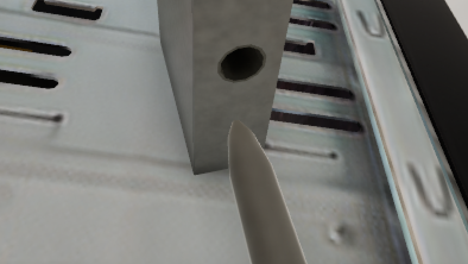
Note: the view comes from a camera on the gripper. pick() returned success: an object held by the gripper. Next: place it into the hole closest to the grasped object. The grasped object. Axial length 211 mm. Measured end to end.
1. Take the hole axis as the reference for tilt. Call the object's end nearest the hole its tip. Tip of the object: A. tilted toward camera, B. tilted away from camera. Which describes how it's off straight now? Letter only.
B
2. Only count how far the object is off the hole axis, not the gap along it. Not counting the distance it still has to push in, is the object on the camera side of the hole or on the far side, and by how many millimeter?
On the camera side, 5.0 mm.
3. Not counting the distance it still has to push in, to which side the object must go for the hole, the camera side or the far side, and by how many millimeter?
To the far side, 5.0 mm.
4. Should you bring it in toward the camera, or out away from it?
Out away from it
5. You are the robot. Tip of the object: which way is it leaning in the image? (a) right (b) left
a
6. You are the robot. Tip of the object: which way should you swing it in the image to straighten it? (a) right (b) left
b
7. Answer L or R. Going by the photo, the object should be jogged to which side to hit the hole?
R
